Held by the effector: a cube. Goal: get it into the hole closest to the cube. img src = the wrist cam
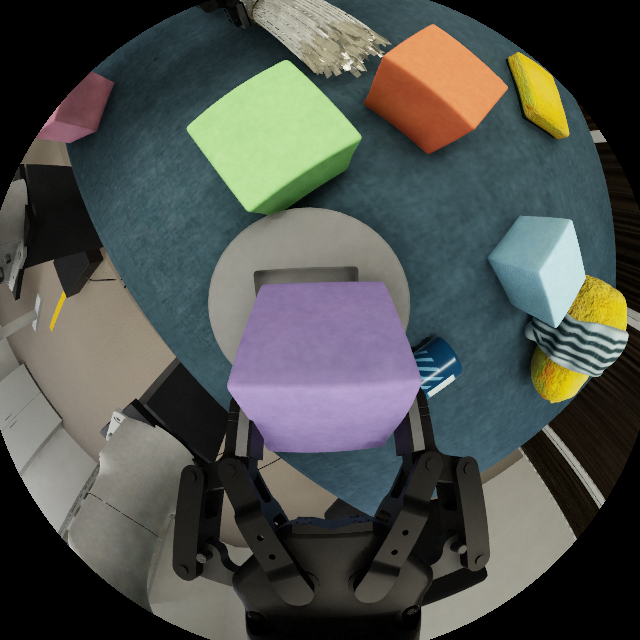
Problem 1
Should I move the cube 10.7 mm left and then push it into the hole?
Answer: No. Swing the cube's back end 18° towards the camera, pivoting on its leading end. Then make that move, and push it straight in.
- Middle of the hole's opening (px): (307, 317)
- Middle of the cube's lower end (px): (323, 327)
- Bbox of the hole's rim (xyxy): [253, 265, 358, 362]
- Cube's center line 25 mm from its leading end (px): (324, 356)
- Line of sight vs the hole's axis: 21°
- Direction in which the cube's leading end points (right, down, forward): [-0.01, -0.64, 0.77]
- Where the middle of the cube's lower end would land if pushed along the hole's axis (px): (322, 317)
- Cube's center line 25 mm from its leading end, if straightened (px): (325, 345)
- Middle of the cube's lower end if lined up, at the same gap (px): (307, 327)
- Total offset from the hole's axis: 10.7 mm
